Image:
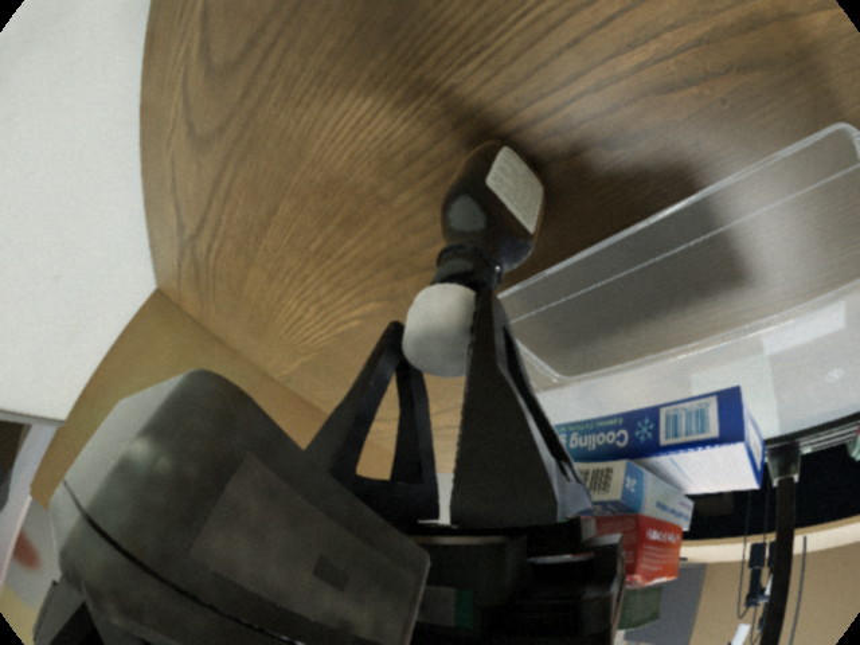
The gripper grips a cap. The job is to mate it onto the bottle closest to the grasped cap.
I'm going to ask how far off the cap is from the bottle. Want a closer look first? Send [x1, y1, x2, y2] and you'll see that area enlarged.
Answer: [380, 240, 520, 380]
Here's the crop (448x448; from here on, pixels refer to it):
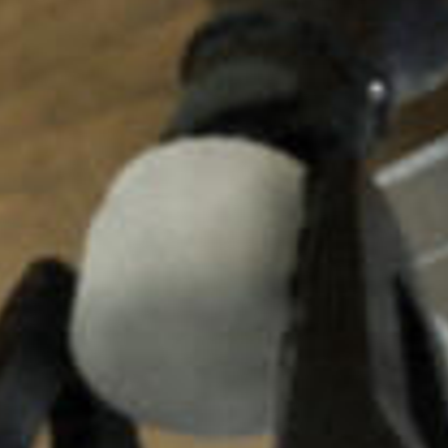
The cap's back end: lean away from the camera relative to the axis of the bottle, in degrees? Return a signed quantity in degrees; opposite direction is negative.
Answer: -10
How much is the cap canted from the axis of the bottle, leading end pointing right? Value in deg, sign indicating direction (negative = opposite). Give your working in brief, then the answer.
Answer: Leading end at (223, 229)
20 mm back along its center line: (203, 357)
If it were straight, that would be at (165, 363)
The difference has a component of 32.2 px right
At about 9.21 px/mm, that's 32.2 / 9.21 = 3.5 mm
Its back end leans asin(3.5 / 20) = 10° that way, so its leading end points left
Answer: -10
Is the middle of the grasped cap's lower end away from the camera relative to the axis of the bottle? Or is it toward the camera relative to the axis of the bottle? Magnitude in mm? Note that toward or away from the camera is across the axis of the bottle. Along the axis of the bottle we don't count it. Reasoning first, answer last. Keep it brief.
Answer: Leading end at (223, 229), bottle at (249, 178)
Gap along the axis ≈ 8.2 mm
Pushed straight on, it lands at (244, 180)
Its miss has a component of 4.3 px away from the camera
Scale that way ≈ 5.15 px/mm
Offset = 4.3 / 5.15 = 0.8 mm
Answer: 0.8 mm away
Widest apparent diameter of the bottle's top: 194 px
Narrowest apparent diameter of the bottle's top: 124 px
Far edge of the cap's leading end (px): (194, 306)
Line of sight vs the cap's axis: 44°
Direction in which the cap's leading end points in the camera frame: [0.14, -0.71, 0.69]
